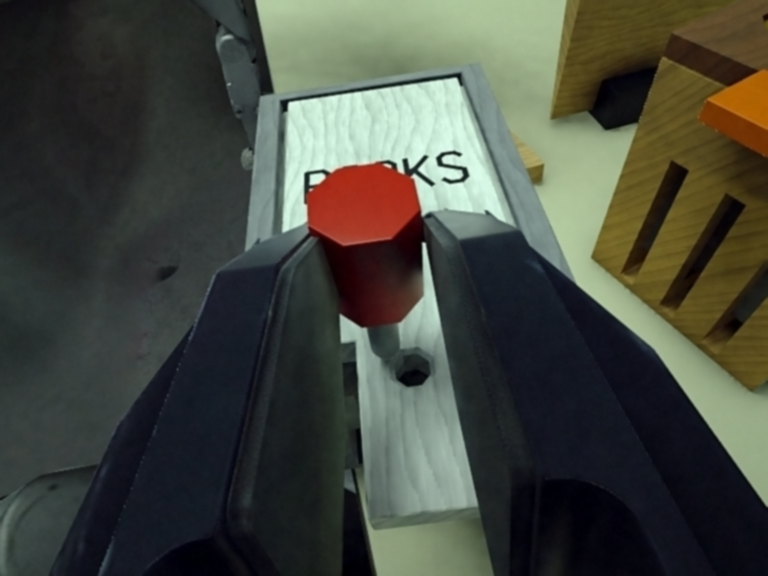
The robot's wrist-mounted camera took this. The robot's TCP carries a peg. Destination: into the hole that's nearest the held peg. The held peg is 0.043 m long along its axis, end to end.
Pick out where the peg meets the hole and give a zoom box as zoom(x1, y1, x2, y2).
zoom(290, 230, 470, 410)
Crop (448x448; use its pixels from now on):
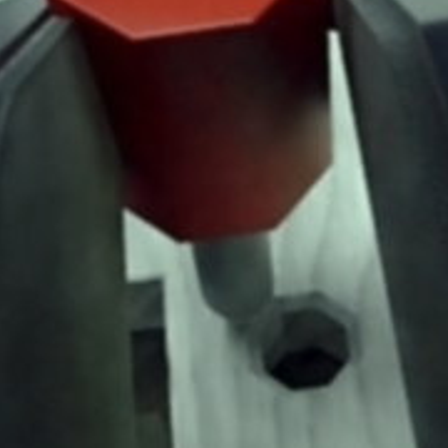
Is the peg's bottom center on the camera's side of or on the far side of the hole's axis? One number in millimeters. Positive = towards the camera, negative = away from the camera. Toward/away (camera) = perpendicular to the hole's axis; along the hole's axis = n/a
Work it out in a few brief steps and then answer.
Bottom at [241, 308], hole at [303, 342]
Gap along the axis ≈ 0.3 mm
Pushed straight in, it lands at [241, 310]
Its miss has a component of 41.5 px away from the camera
Scale that way ≈ 10.89 px/mm
Offset = 41.5 / 10.89 = 3.8 mm
Final answer: -3.8
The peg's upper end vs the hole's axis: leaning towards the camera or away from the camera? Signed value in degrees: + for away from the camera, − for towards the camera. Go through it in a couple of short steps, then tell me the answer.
If it were straight, the peg would be seen about 30° from end-on
It's seen about 29° from end-on
Its upper end leans 30 - 29 = 1° towards the camera, so its bottom points away from the camera
Final answer: -1
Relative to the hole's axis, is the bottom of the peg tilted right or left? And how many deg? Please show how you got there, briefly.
Bottom at [241, 308]
30 mm back along its center line: [204, 79]
If it were straight, that would be at [194, 71]
The difference has a component of 8.9 px right
At about 16.03 px/mm, that's 8.9 / 16.03 = 0.6 mm
Its upper end leans asin(0.6 / 30) = 1° that way, so its bottom points left
Final answer: 1° left
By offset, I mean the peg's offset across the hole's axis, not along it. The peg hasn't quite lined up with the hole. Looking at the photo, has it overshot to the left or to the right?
It has overshot to the left.
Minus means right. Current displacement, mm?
4.5 mm
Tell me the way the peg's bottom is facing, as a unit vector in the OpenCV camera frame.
[0.08, 0.59, 0.81]
